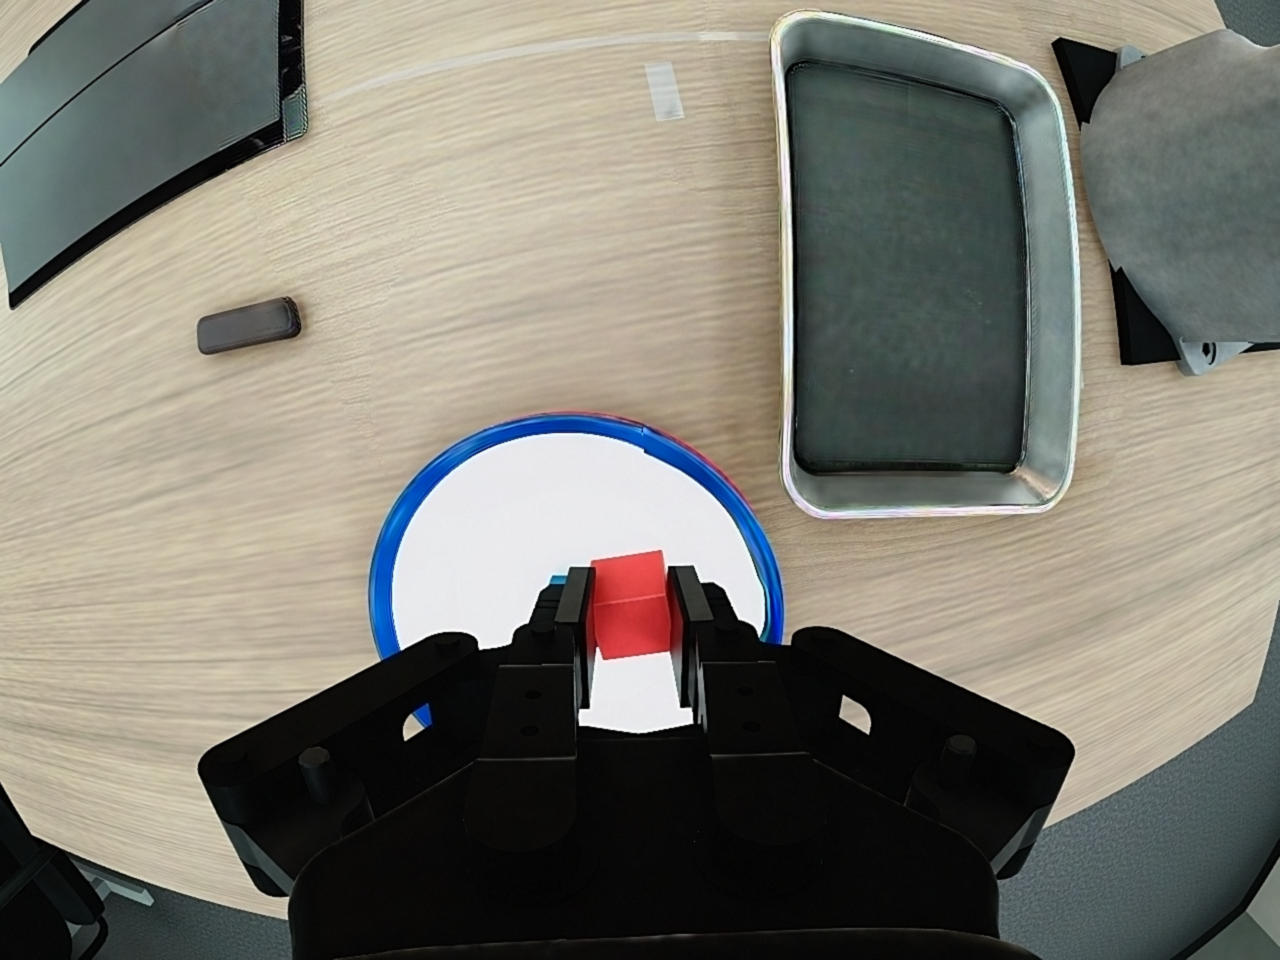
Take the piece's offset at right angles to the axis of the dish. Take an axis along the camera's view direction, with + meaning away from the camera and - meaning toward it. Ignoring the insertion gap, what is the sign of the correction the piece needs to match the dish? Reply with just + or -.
+
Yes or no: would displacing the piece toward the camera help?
No
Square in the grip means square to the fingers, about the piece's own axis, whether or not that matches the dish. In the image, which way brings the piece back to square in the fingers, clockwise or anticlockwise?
clockwise
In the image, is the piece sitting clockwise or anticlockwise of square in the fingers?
anticlockwise
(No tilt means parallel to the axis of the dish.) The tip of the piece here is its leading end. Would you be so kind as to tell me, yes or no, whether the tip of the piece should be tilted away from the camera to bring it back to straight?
Yes
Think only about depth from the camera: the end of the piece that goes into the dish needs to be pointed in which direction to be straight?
Away from the camera
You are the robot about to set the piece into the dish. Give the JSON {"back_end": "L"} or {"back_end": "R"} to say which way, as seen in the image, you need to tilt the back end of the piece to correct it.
{"back_end": "L"}
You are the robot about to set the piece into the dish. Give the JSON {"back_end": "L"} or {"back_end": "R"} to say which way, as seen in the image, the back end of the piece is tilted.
{"back_end": "R"}
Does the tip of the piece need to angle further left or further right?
Further right
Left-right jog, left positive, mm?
16.9 mm
